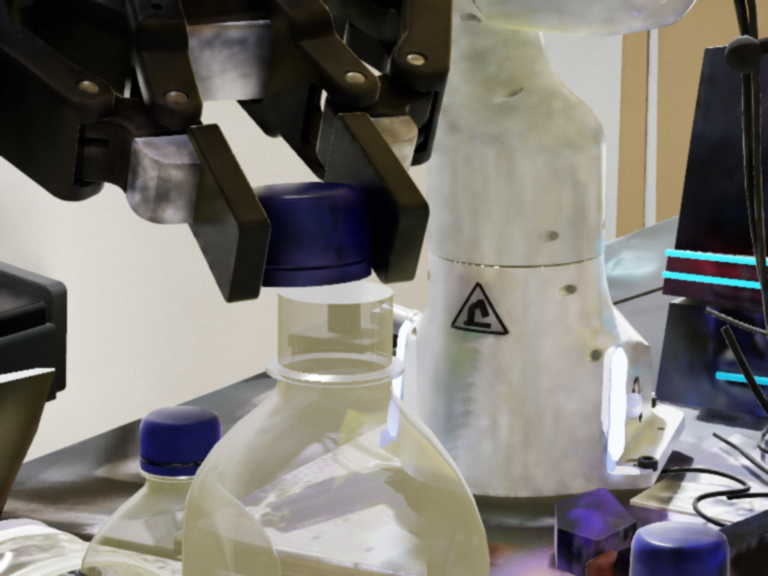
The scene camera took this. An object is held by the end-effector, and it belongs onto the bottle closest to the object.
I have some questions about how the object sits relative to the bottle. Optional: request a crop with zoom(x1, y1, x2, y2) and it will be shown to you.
zoom(80, 20, 450, 390)
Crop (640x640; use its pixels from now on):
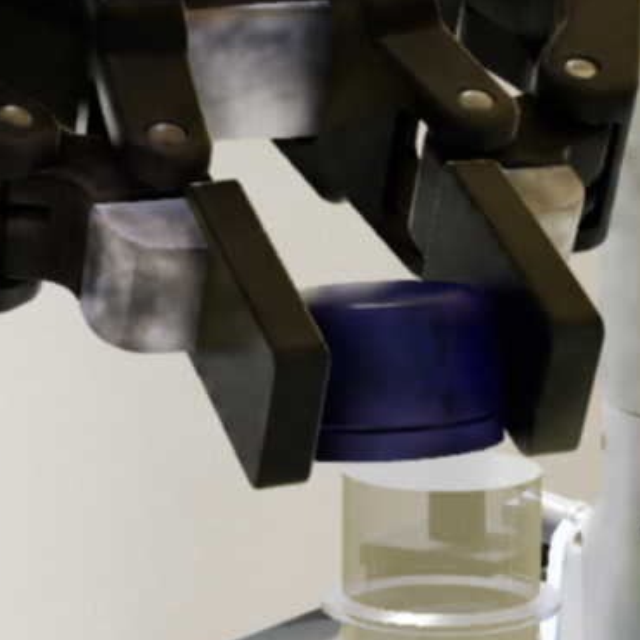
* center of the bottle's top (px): (442, 468)
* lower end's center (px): (384, 443)
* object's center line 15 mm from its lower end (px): (378, 326)
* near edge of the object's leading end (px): (383, 462)
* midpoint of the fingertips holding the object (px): (437, 412)
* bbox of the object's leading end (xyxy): [264, 424, 504, 463]
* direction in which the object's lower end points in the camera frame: [0.05, 0.99, 0.16]
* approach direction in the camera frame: [0.00, 0.98, 0.21]
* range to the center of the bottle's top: 48.0 cm
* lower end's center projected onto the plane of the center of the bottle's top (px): (385, 482)
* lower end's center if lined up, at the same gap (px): (442, 430)
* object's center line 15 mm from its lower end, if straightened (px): (384, 327)
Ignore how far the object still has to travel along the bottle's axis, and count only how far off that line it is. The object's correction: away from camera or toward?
Away from the camera.
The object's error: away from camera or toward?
Toward the camera.
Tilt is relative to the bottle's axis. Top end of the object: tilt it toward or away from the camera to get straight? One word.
toward
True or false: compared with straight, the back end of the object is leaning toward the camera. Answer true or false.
false
